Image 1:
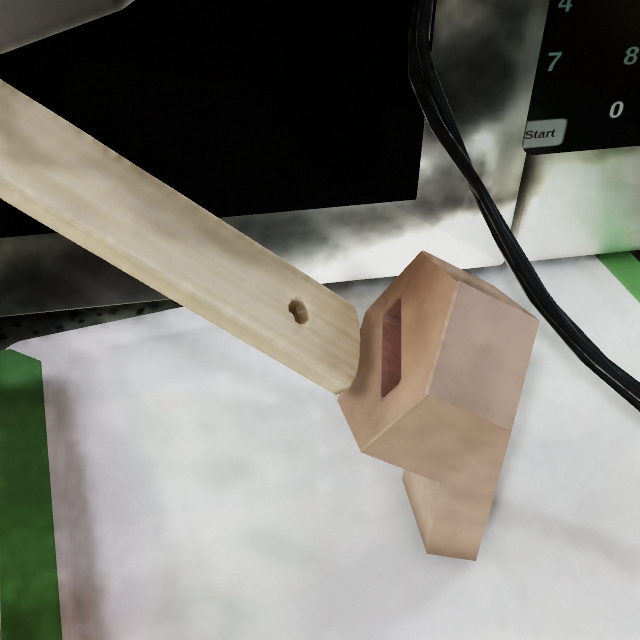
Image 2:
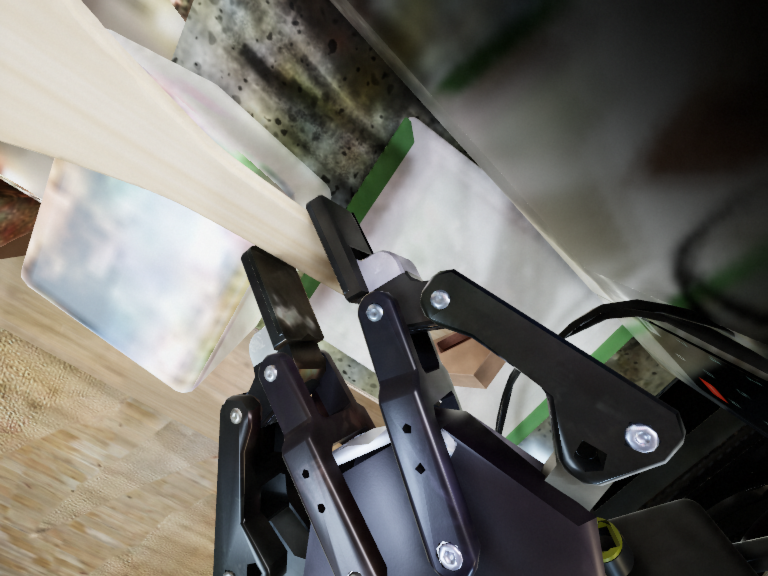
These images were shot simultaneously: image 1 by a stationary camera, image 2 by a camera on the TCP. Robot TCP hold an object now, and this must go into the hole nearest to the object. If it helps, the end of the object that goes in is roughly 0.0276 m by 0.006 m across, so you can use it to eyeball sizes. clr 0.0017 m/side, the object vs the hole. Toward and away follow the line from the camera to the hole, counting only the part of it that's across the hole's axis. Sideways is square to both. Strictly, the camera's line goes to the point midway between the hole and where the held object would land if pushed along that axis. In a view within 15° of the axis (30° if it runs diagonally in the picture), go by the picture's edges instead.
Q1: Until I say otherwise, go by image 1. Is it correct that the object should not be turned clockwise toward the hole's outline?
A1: Yes

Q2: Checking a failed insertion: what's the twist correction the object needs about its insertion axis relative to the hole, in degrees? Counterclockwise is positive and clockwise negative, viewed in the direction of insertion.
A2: 5°

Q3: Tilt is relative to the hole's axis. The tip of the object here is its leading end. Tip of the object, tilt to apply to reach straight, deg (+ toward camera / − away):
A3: 12°

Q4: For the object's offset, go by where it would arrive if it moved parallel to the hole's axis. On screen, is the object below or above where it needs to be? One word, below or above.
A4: below

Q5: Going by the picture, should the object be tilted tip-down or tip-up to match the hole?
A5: tip-up

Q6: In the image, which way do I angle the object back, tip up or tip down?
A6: Tip up

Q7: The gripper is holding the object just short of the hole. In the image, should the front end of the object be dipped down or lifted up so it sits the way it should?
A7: up
